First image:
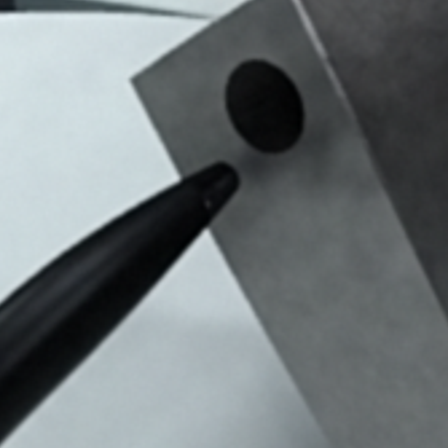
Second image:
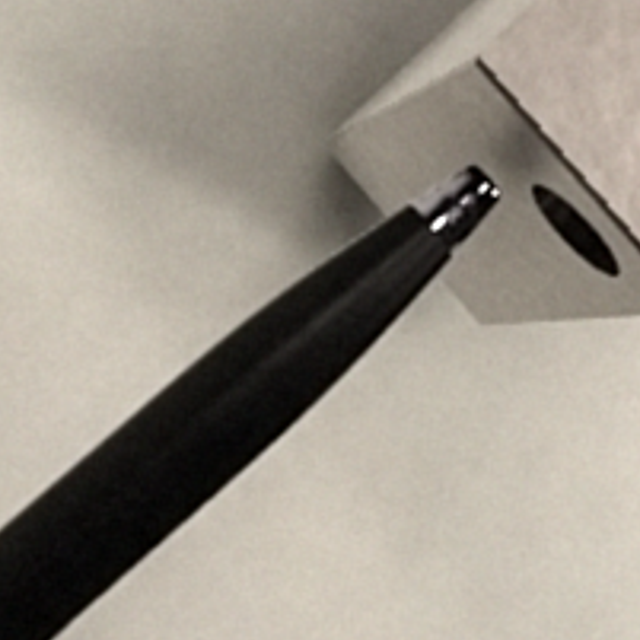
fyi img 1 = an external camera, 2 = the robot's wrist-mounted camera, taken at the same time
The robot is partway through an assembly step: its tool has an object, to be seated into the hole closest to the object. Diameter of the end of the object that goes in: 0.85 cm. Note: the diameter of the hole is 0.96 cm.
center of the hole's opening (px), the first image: (263,107)
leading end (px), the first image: (227,175)
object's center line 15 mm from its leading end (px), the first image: (124,260)
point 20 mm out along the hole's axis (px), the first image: (108,195)
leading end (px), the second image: (488,180)
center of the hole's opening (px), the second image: (575,230)
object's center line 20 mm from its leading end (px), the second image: (290,352)
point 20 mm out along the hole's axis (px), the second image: (391,424)
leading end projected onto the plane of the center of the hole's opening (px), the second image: (500,167)
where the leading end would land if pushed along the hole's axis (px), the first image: (237,169)
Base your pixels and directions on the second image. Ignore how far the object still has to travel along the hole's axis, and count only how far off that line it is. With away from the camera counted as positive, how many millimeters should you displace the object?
-3 mm
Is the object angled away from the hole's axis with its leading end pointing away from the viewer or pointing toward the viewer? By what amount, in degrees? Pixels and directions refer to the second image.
5° toward
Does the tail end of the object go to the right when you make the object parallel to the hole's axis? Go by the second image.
yes
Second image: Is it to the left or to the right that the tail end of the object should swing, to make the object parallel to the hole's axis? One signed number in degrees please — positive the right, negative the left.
+4
